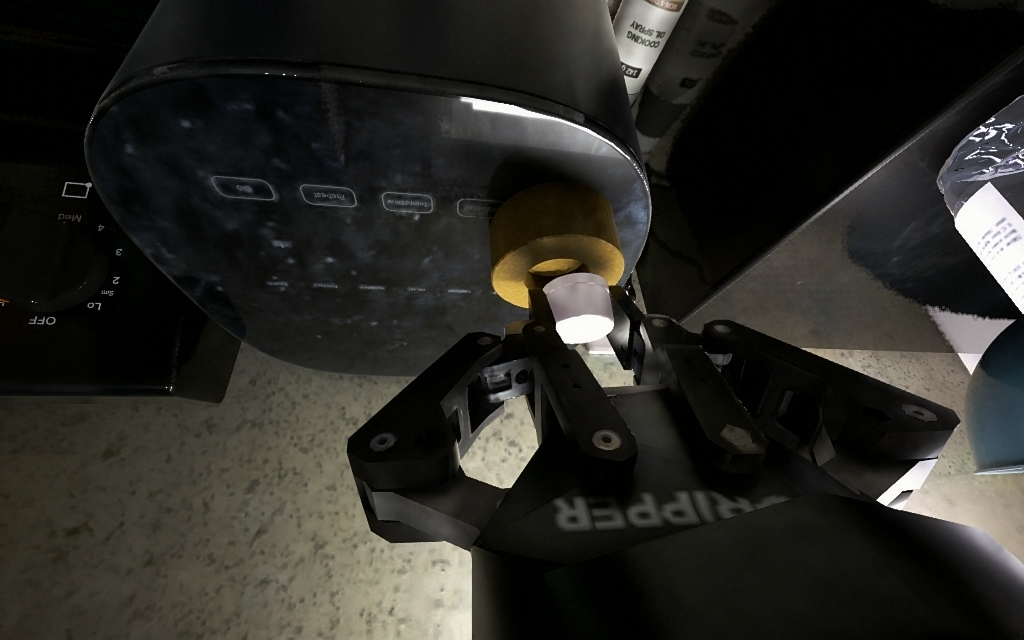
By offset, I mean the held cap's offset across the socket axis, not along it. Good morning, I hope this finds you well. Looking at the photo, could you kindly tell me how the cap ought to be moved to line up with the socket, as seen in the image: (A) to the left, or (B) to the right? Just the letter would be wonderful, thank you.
A

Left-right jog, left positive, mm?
7.0 mm

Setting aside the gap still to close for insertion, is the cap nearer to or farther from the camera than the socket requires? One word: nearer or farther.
nearer
